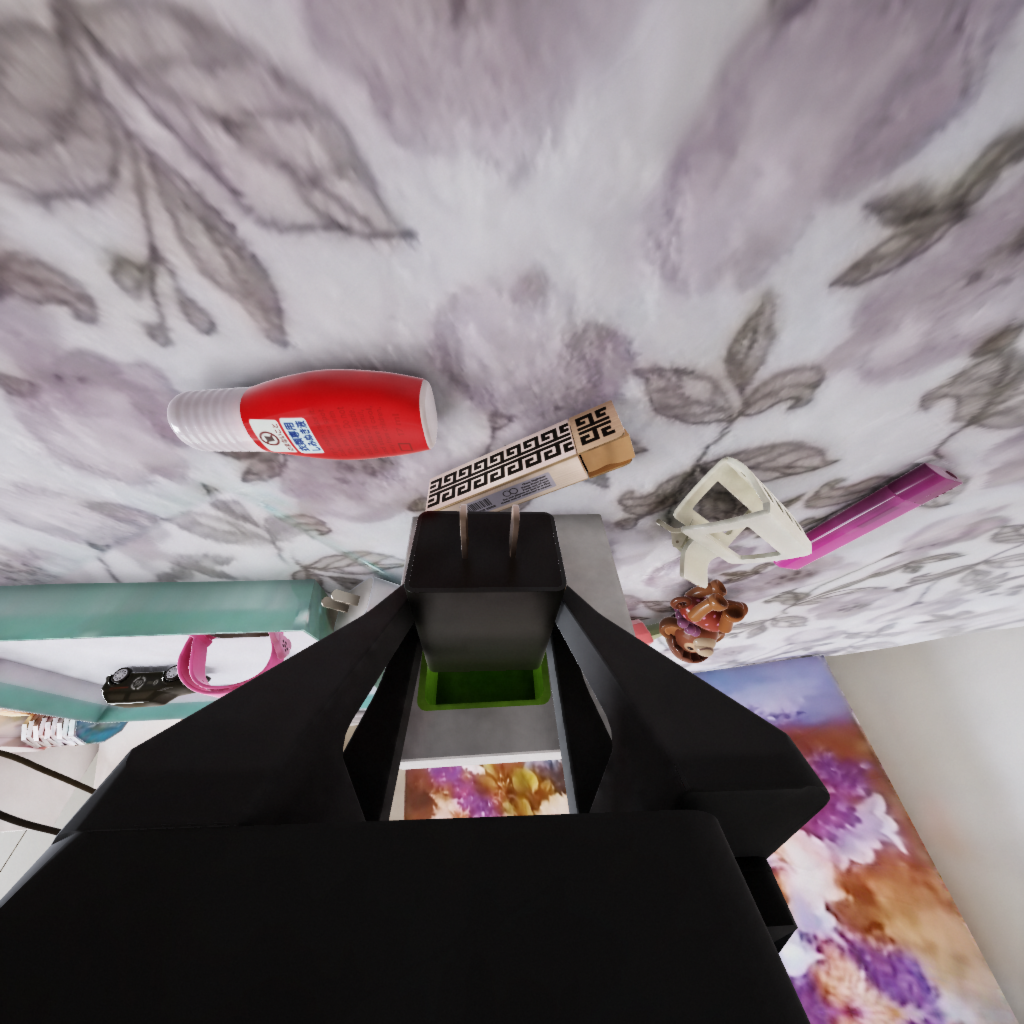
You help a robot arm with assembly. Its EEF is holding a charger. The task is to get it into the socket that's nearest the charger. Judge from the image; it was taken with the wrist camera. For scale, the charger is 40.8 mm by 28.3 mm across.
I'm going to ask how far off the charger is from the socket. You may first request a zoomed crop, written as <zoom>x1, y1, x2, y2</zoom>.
<zoom>260, 460, 610, 810</zoom>
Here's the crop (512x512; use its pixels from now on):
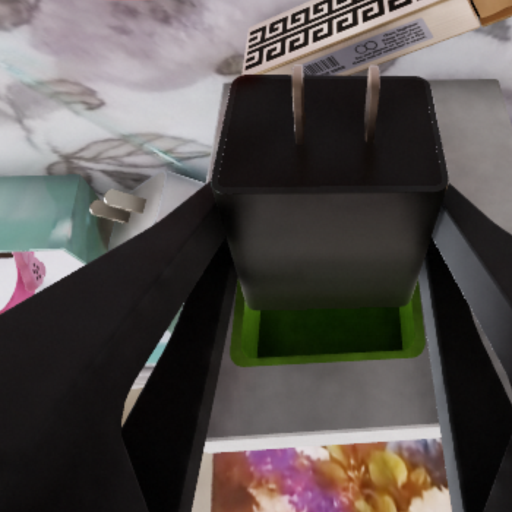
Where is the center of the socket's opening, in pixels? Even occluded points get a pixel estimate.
[328, 289]
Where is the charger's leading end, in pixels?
[330, 253]
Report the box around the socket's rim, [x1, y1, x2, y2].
[239, 230, 416, 359]
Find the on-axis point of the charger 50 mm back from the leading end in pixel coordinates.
[332, 132]
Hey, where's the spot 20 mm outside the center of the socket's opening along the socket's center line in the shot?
[327, 262]
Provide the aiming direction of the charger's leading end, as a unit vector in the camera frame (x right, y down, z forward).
[-0.06, 0.71, 0.70]
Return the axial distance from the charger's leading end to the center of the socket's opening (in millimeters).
4 mm
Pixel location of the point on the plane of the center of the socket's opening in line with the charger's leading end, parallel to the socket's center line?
[330, 258]
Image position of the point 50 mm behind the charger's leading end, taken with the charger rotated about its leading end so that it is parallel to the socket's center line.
[326, 156]
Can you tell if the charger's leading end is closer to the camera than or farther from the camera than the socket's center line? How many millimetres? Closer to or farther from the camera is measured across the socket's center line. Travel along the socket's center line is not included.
Farther, 8 mm
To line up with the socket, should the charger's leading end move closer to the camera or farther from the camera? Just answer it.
Closer
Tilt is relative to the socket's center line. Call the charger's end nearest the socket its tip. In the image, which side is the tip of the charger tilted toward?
Left
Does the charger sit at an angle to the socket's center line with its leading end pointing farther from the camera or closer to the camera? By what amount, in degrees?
Closer, 6°
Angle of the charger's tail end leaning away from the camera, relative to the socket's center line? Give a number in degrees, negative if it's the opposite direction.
6
